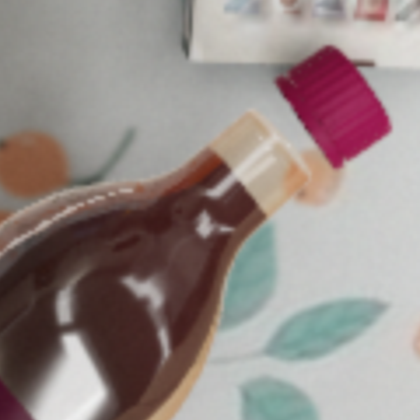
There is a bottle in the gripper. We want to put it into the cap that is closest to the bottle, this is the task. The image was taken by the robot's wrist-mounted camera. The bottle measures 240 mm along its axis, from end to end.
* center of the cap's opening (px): (304, 125)
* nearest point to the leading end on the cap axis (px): (279, 142)
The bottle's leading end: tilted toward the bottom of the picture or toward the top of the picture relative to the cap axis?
up
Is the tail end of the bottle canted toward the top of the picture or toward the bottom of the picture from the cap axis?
down
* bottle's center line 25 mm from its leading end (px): (211, 207)
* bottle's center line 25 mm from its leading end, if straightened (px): (205, 197)
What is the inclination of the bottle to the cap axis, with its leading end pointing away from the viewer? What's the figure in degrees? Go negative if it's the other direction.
13
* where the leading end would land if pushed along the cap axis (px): (305, 125)
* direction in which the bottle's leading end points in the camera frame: [0.73, -0.63, 0.25]
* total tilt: 14°
